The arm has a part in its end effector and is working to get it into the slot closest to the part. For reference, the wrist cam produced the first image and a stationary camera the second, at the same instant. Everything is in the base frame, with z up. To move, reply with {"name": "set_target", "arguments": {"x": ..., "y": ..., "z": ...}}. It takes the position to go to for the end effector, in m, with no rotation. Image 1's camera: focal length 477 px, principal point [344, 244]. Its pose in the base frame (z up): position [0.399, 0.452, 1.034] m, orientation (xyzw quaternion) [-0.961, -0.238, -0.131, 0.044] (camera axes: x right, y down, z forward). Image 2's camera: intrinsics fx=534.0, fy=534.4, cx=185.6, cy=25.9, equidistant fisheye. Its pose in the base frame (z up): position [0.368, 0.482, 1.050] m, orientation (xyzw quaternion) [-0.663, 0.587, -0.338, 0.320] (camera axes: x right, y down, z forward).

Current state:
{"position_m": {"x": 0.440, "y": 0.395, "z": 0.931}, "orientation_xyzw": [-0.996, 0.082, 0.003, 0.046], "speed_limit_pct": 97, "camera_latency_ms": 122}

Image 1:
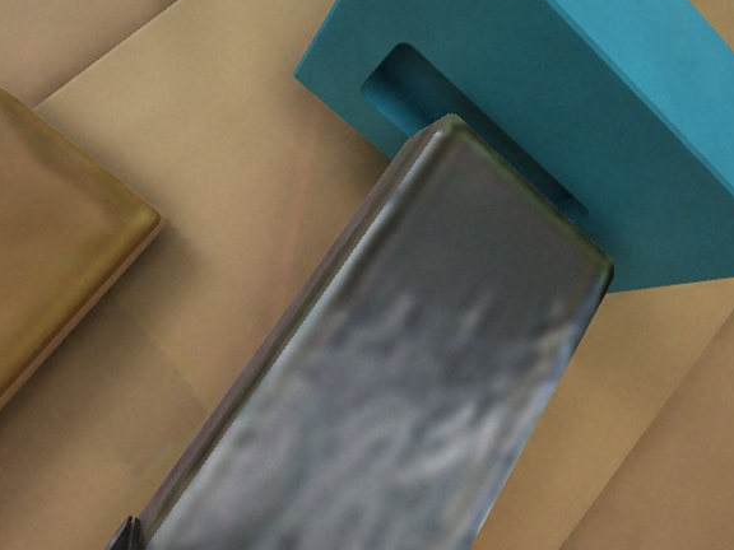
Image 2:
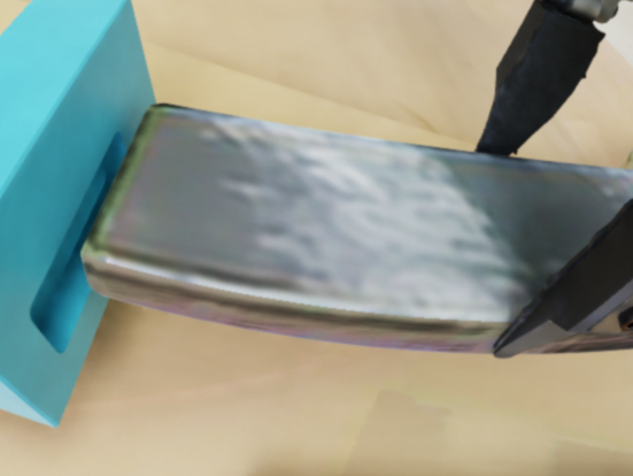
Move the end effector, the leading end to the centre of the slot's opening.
{"name": "set_target", "arguments": {"x": 0.426, "y": 0.400, "z": 0.926}}
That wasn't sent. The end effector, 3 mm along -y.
{"name": "set_target", "arguments": {"x": 0.440, "y": 0.392, "z": 0.931}}
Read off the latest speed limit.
97%
